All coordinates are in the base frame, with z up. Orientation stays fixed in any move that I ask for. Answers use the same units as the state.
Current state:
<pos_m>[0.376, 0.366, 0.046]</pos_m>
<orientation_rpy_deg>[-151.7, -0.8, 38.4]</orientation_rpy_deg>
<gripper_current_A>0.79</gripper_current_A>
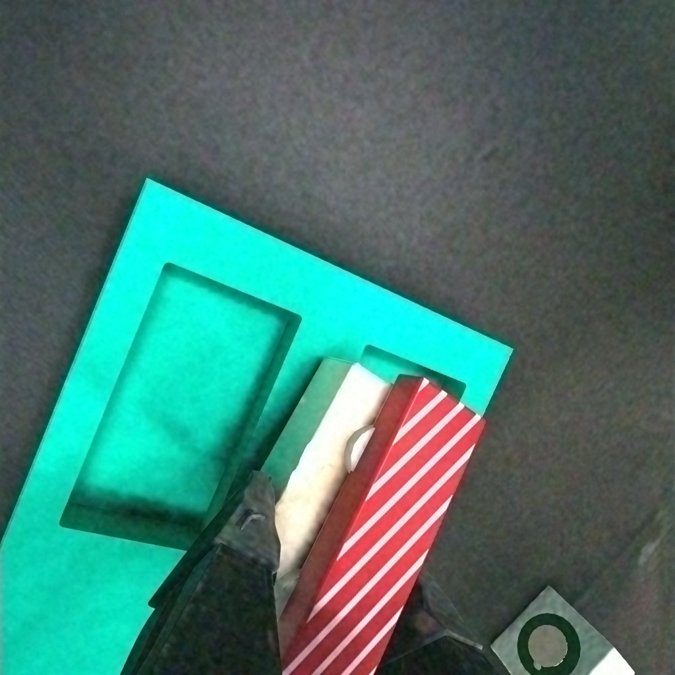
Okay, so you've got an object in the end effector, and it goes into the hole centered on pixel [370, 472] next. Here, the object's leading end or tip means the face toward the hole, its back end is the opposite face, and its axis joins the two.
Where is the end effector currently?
[0.376, 0.366, 0.046]
